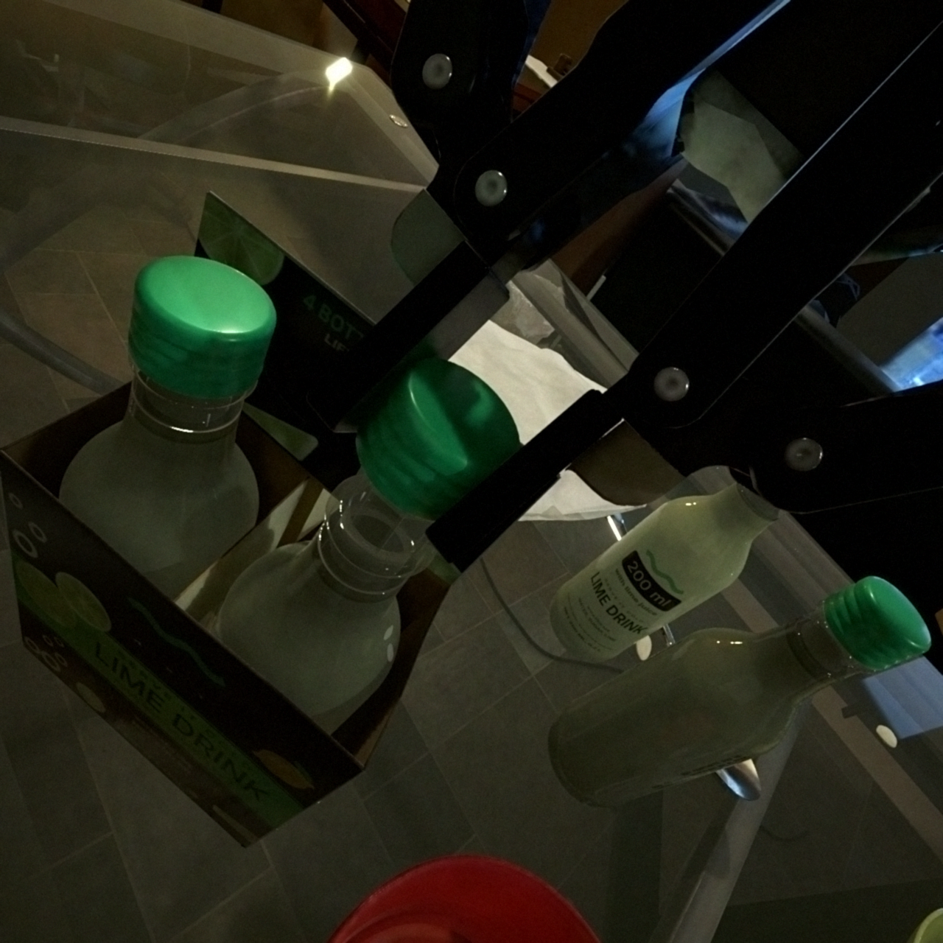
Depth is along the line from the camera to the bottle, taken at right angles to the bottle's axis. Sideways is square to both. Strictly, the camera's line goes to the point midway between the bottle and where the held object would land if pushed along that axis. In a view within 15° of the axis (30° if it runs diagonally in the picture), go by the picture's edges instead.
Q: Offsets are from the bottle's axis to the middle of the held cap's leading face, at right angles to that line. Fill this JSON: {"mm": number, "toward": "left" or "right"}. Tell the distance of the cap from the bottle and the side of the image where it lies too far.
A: {"mm": 1.5, "toward": "left"}

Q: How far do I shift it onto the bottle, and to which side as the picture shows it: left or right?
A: 1.5 mm to the right

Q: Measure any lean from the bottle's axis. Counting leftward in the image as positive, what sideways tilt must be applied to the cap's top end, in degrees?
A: 7°

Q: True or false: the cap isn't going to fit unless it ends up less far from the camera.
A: False
